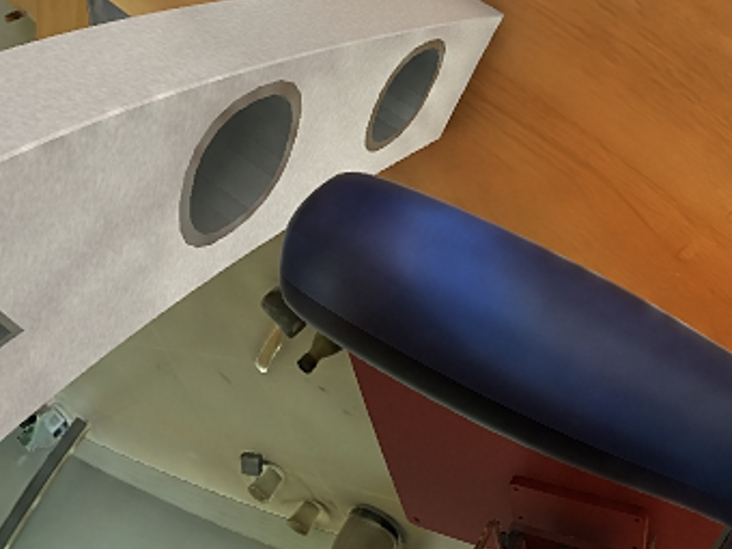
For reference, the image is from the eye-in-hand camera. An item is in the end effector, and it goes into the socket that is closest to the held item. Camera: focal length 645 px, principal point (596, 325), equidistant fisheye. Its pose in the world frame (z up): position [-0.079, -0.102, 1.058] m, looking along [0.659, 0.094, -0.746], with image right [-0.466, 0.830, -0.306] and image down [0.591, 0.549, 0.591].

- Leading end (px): (299, 227)
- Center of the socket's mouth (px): (242, 165)
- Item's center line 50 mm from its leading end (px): (545, 352)
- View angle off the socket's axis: 61°
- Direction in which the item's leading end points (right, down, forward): [-0.89, -0.44, -0.11]
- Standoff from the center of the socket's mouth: 27.2 mm
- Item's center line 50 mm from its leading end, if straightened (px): (528, 382)
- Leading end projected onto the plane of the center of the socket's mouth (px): (198, 154)
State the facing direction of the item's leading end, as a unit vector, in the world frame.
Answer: [0.08, -0.99, 0.09]
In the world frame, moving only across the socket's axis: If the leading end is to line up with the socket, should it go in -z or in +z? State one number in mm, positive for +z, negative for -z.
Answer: -14.8
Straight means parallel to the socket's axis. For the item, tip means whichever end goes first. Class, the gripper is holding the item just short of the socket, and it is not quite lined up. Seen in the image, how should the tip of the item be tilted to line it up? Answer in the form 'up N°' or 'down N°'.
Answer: up 7°
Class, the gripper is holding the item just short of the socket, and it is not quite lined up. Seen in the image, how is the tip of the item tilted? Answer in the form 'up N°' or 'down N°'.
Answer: down 7°
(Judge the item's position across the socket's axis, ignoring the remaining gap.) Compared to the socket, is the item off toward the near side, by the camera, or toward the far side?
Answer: Toward the near side, 18.2 mm.
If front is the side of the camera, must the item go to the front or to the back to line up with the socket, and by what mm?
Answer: To the back, 18.2 mm.
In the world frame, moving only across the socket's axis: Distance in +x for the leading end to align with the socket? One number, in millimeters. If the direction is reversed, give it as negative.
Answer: 11.2
